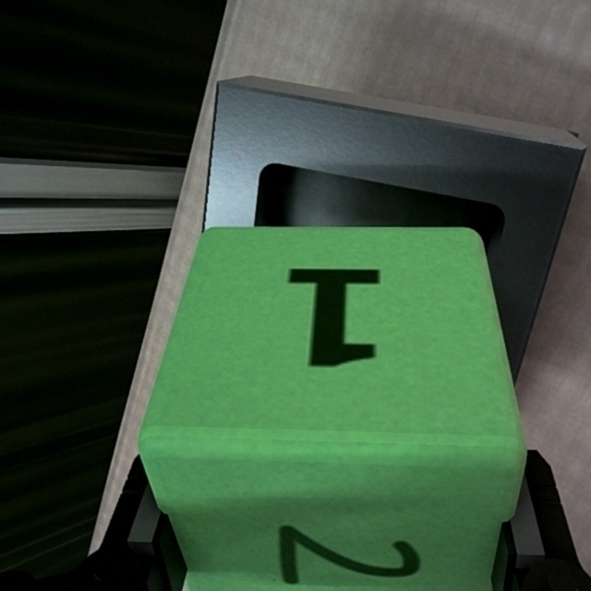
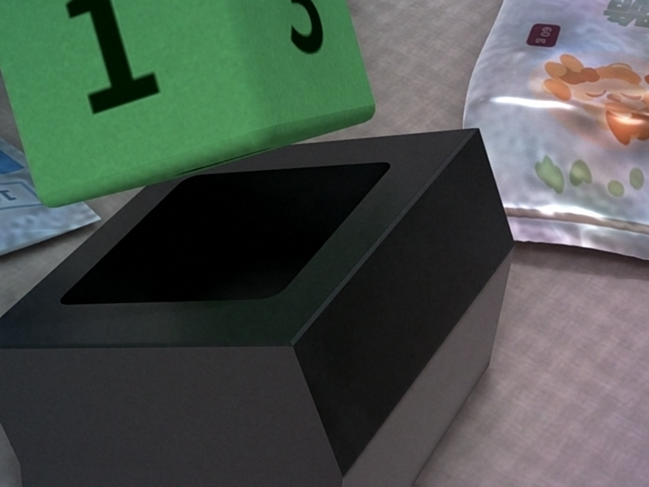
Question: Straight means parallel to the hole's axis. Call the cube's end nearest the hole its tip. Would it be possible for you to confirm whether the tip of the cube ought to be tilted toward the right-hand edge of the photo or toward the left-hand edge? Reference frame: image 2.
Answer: It ought to be tilted toward the right-hand edge.
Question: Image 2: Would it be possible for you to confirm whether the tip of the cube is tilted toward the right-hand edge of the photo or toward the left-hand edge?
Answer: It is tilted toward the left-hand edge.
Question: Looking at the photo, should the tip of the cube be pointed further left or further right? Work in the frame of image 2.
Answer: It should be pointed further right.
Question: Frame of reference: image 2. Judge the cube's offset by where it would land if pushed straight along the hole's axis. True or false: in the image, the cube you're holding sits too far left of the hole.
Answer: False
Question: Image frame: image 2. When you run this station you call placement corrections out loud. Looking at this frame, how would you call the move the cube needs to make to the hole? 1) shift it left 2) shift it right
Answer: 1
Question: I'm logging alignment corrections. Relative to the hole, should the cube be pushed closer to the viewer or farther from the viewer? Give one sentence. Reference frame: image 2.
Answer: It should be pushed farther from the viewer.
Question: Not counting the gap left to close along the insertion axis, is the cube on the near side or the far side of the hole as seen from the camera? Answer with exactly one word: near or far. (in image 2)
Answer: near
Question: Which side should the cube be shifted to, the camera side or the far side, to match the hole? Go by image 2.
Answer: The far side, 0.9 mm.
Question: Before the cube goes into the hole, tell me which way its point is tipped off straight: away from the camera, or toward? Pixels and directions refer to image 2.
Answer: Toward
